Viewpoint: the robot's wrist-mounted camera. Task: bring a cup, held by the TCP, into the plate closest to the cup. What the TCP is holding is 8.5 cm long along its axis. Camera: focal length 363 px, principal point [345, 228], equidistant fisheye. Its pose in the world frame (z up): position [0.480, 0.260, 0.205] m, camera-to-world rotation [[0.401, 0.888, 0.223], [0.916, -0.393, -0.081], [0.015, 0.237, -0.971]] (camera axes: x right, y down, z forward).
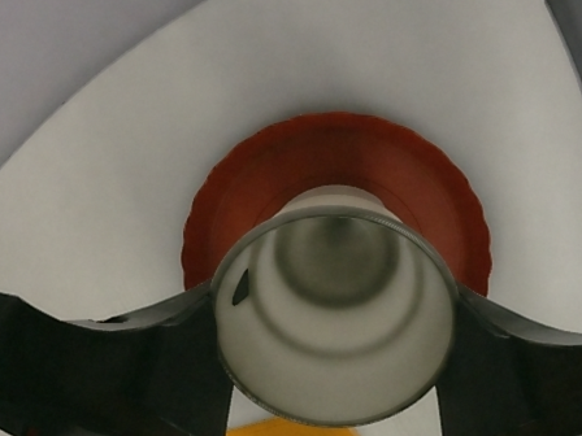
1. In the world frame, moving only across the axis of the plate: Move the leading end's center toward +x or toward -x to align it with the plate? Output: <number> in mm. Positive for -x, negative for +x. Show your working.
Move to the right ≈ 0.2 mm, along [0.43, 0.90, 0.00]
Move away from the viewer ≈ 17.5 mm, along [0.90, -0.43, 0.00]
x: 0.2 × 0.43 + 17.5 × 0.9 = 15.8 mm
=> -15.8

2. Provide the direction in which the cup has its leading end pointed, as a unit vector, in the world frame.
[-0.01, 0.01, -1.00]

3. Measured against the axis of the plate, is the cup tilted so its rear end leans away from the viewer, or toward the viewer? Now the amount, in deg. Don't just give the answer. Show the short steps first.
Leading end at [336, 250]
50 mm back along its center line: [335, 290]
If it were straight, that would be at [335, 289]
The difference has a component of 1.4 px away from the viewer
At about 2.4 px/mm, that's 1.4 / 2.4 = 0.6 mm
Its rear end leans asin(0.6 / 50) = 1° that way, so its leading end points toward the viewer
=> Away, 1°

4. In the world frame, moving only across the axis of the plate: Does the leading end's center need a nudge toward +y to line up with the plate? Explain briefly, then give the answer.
Move to the right ≈ 0.2 mm, along [0.43, 0.90, 0.00]
Move away from the viewer ≈ 17.5 mm, along [0.90, -0.43, 0.00]
y: 0.2 × 0.9 + 17.5 × -0.43 = -7.3 mm
=> No

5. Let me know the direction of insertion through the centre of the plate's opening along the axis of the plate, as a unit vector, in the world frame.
[0.00, 0.00, -1.00]

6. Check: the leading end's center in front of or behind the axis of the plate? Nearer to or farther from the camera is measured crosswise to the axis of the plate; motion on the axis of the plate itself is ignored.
In front
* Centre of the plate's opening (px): [335, 279]
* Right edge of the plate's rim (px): [487, 281]
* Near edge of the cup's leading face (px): [338, 190]
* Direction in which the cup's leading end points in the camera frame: [-0.01, -0.25, 0.97]
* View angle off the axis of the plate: 22°
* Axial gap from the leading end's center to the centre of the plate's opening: 3.7 mm
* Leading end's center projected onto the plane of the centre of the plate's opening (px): [336, 248]
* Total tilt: 1°
